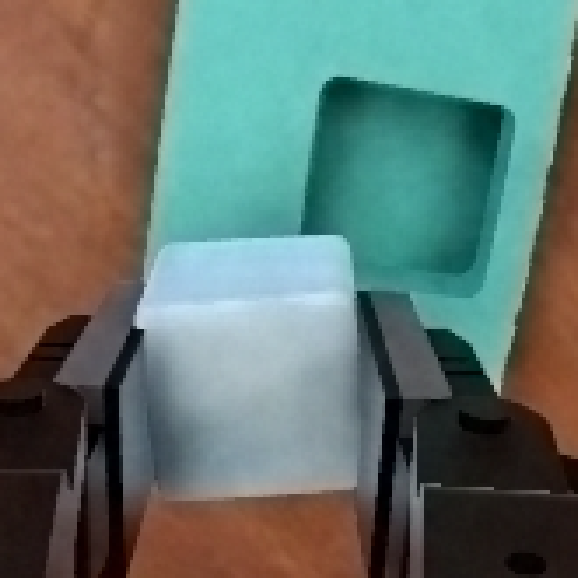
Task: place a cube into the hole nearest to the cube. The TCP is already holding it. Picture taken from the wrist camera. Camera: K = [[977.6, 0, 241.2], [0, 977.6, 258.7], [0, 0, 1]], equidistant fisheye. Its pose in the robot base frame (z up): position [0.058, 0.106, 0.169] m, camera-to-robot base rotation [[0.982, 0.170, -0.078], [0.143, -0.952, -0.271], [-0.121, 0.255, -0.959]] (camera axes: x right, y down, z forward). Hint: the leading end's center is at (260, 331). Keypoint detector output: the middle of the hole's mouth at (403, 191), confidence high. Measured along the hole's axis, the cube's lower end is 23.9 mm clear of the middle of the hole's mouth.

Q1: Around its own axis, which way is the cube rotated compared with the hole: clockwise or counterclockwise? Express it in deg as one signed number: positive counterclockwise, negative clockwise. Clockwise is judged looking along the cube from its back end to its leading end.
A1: 12

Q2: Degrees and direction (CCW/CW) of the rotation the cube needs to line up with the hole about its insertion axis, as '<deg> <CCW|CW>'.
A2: 12 CW

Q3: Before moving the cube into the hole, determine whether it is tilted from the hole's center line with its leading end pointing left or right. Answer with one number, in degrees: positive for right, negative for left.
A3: -5

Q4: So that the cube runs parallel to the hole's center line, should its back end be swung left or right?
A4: Left

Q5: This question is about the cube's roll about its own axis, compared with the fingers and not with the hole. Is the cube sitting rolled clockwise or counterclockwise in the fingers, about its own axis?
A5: Counterclockwise

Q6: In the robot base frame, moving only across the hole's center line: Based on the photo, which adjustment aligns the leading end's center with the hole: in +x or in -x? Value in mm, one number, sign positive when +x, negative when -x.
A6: 17.0

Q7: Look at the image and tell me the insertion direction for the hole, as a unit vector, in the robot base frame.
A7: [0.00, 0.00, -1.00]

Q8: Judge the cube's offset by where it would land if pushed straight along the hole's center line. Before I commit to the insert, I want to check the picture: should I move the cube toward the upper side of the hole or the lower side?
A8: Move it toward the upper side in the picture.

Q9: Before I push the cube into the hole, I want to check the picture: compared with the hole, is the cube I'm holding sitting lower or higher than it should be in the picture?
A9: lower

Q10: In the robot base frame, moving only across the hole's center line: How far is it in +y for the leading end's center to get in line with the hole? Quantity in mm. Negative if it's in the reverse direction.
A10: 17.5

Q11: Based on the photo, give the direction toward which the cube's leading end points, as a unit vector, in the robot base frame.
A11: [-0.09, 0.01, -1.00]

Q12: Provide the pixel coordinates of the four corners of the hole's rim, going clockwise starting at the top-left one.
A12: (322, 72), (520, 108), (479, 305), (289, 273)

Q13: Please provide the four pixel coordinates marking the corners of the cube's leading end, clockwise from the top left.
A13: (156, 241), (349, 229), (356, 414), (175, 424)

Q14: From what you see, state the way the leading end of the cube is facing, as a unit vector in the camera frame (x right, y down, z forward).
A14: [0.04, -0.28, 0.96]

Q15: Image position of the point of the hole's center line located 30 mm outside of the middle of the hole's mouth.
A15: (413, 237)

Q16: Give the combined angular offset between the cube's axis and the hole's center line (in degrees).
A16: 5
